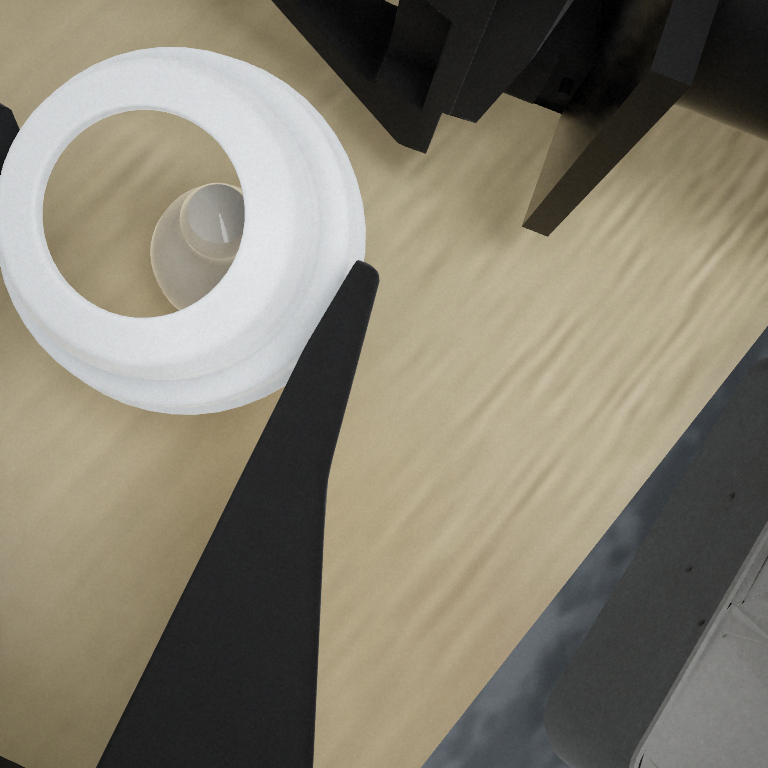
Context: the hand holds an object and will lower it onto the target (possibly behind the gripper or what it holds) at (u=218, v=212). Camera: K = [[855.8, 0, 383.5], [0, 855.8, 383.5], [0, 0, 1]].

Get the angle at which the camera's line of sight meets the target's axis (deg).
18
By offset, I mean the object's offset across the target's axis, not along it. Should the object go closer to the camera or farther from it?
Farther
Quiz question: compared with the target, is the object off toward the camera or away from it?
Toward it
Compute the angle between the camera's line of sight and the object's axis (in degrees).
16
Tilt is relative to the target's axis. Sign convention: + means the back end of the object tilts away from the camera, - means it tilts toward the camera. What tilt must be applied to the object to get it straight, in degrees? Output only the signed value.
+8
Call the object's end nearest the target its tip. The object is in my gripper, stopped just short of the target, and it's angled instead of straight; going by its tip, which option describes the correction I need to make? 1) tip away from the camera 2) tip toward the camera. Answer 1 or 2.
2
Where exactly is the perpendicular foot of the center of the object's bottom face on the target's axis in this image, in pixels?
x=217, y=198
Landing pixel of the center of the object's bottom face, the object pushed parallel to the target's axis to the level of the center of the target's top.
x=192, y=249
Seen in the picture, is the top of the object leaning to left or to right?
left
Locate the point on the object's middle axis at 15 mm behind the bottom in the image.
x=160, y=223
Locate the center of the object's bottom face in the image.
x=190, y=237
